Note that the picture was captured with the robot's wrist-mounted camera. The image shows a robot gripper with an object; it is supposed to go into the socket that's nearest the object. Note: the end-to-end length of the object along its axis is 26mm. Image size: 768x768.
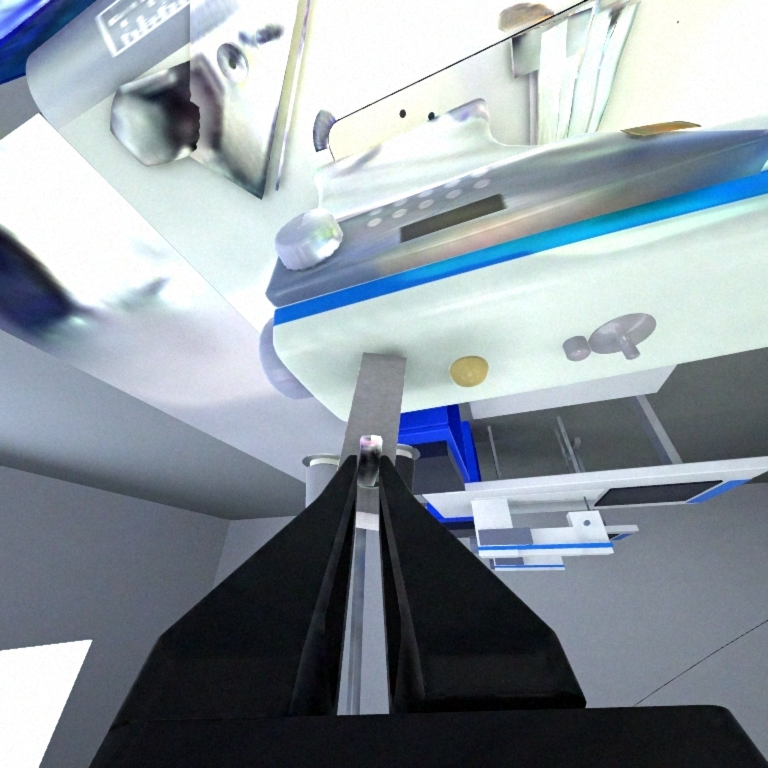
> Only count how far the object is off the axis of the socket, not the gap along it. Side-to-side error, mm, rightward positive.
-2.6 mm
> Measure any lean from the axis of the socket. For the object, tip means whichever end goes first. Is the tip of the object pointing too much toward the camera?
Yes
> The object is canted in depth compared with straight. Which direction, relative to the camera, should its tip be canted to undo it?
Away from the camera
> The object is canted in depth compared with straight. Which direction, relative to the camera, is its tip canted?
Toward the camera
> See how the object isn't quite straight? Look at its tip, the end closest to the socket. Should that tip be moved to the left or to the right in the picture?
Right
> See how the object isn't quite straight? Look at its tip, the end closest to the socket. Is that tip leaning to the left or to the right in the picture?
Left
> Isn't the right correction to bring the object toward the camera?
No
